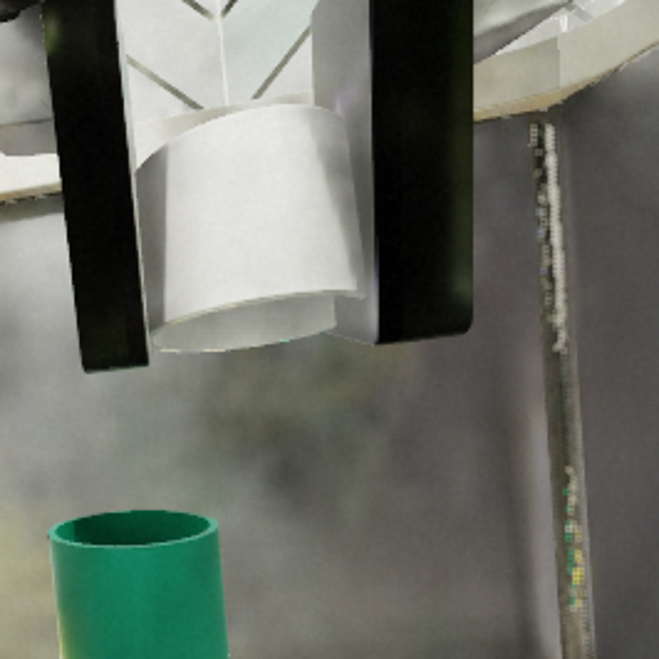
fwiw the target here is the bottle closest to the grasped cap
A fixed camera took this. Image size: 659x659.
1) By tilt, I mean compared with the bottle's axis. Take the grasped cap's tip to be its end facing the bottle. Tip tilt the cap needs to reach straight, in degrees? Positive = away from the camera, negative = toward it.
+10°

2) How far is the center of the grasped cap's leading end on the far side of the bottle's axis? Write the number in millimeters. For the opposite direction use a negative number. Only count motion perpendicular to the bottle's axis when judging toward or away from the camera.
-2.9

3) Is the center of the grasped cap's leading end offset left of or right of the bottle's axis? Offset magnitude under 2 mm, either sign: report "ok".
right
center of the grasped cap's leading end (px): [252, 327]
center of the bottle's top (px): [130, 526]
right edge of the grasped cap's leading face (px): [375, 309]
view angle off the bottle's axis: 77°
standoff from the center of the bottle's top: 22.2 mm
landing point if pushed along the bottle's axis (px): [269, 528]
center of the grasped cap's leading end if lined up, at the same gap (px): [112, 346]
